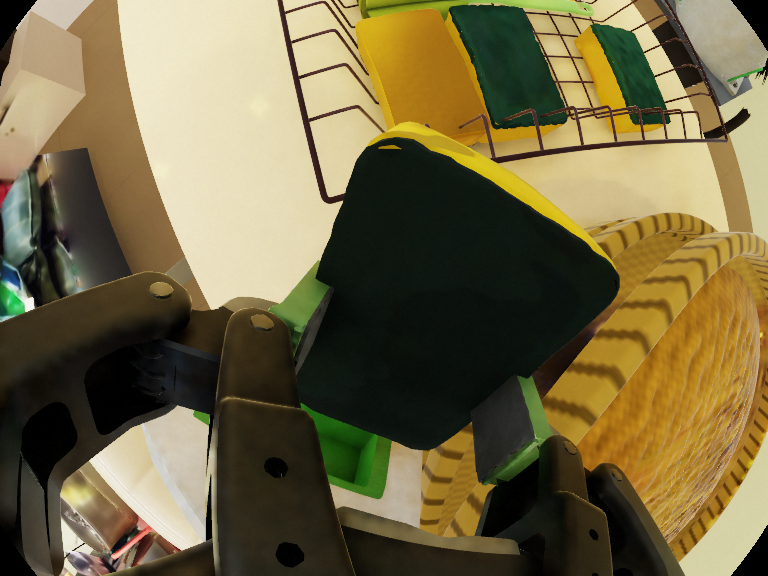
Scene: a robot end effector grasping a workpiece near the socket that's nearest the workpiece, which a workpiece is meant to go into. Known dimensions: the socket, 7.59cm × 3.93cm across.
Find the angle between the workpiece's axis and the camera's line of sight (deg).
35 degrees
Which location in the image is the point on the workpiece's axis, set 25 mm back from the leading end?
(384, 365)
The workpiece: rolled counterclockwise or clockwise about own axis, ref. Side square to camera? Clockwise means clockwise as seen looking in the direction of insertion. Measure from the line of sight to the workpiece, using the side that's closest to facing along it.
counterclockwise
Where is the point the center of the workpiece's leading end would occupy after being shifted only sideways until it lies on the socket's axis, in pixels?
(314, 395)
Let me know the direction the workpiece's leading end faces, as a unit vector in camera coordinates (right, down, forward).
[-0.40, 0.70, 0.58]
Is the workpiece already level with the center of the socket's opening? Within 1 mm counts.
no
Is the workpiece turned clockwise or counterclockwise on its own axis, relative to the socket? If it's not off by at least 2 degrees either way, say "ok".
ok
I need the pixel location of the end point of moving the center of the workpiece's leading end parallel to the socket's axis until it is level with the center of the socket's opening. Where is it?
(344, 423)
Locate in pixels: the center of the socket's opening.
(300, 425)
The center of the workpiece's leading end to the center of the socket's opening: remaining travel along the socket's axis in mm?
23.4 mm
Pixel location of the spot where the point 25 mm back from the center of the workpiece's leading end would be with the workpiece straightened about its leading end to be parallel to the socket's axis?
(384, 356)
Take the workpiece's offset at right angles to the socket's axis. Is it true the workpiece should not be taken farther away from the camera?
Yes
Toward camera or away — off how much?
14.5 mm away from the camera.
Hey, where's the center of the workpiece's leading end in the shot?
(361, 395)
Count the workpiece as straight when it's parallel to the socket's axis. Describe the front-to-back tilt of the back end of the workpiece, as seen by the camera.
Leaning toward the camera
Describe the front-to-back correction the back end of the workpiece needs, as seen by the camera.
Leaning away from the camera
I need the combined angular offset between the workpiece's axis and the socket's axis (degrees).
12 degrees
